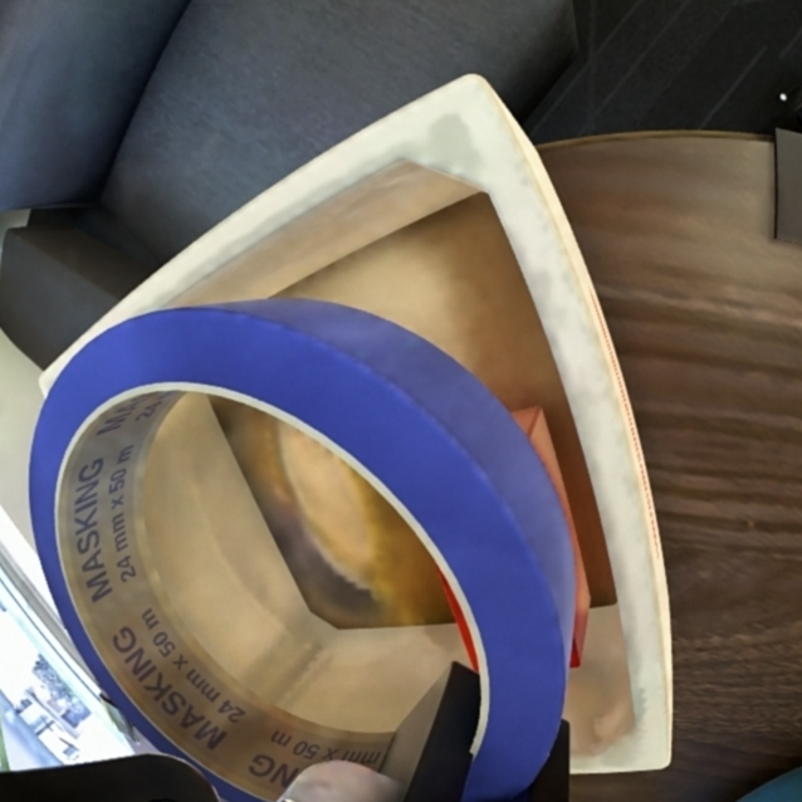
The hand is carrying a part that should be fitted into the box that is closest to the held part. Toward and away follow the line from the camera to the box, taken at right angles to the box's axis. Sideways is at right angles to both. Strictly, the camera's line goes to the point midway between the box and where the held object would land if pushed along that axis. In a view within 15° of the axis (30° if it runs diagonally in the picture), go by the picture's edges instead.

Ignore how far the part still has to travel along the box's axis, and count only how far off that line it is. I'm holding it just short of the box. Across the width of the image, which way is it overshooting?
To the right.

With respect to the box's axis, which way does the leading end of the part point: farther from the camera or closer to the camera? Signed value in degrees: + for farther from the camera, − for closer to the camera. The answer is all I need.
6

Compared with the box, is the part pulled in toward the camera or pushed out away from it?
Pulled in

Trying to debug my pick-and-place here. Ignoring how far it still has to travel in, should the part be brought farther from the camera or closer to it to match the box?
Farther

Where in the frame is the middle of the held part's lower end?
(296, 576)

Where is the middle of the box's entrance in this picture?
(298, 562)

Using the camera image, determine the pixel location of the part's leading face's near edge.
(486, 382)

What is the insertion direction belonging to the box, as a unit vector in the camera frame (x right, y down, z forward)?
[0.48, -0.37, 0.80]

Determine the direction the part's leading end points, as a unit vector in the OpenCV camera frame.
[0.44, -0.30, 0.85]

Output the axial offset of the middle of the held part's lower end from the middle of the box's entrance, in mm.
9.1 mm

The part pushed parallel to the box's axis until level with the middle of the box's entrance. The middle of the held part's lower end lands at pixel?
(321, 551)

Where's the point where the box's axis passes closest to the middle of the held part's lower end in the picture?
(273, 587)
